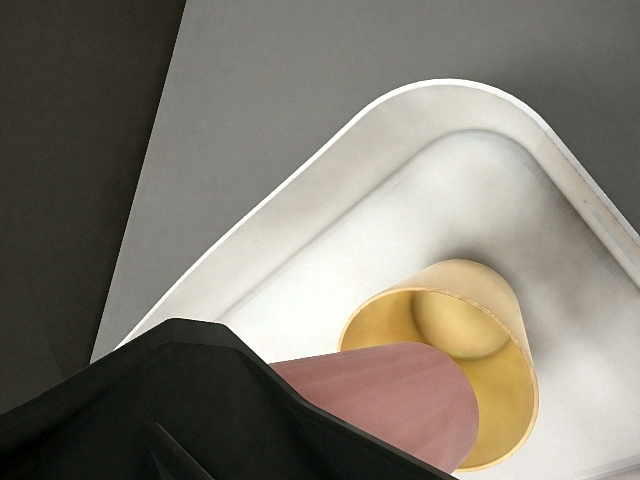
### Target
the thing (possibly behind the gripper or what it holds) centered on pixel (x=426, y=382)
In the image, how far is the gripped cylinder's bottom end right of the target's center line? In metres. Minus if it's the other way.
-0.0003
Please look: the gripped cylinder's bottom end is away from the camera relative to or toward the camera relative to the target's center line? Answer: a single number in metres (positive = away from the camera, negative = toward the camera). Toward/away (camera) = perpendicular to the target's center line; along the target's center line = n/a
-0.0003
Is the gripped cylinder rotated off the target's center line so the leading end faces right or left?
right
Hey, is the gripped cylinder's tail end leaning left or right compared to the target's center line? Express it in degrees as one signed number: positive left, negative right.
14.1
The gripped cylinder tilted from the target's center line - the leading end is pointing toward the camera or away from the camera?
away
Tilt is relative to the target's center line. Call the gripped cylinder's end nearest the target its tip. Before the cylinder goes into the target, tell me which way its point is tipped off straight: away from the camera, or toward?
Away
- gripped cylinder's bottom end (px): [414, 406]
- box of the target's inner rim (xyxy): [339, 290, 532, 469]
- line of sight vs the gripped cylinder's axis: 25.0°
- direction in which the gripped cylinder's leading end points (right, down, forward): [0.56, 0.13, 0.82]
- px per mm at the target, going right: 2.8
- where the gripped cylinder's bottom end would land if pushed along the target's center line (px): [426, 381]
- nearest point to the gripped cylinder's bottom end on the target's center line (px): [414, 407]
